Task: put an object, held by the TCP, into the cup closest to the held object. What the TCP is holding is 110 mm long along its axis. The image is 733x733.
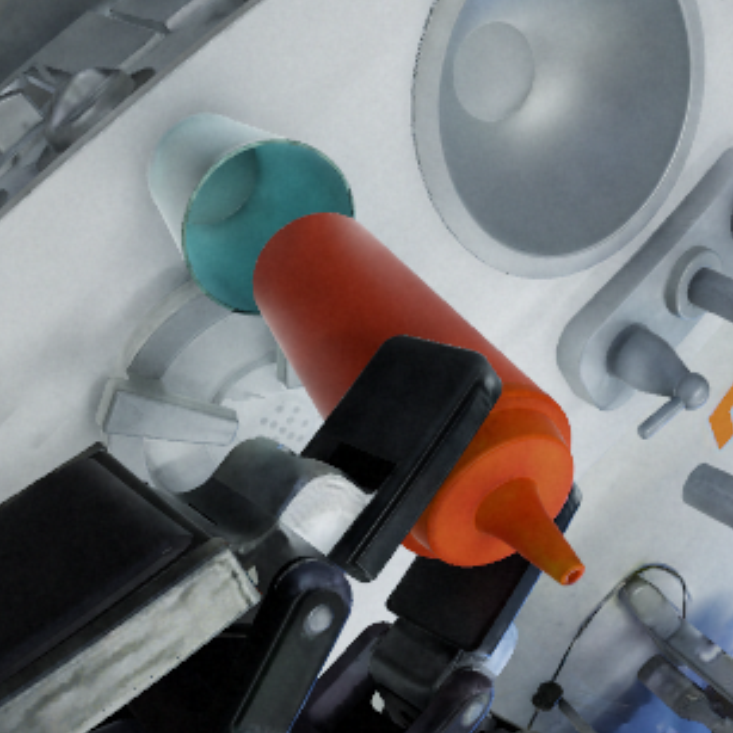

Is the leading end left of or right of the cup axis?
right

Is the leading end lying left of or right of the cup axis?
right

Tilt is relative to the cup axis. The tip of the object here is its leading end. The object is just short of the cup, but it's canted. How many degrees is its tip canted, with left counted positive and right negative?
-4°

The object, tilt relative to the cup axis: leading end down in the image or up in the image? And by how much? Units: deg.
3 degrees up

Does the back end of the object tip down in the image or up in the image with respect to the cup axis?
down

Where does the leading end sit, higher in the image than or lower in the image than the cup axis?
lower
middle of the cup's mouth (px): [272, 230]
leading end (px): [317, 274]
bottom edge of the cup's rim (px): [275, 311]
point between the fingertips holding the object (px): [498, 415]
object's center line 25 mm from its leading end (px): [353, 320]
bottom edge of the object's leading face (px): [317, 333]
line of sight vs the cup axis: 27 degrees
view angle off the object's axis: 31 degrees
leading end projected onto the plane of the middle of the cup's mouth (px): [303, 262]
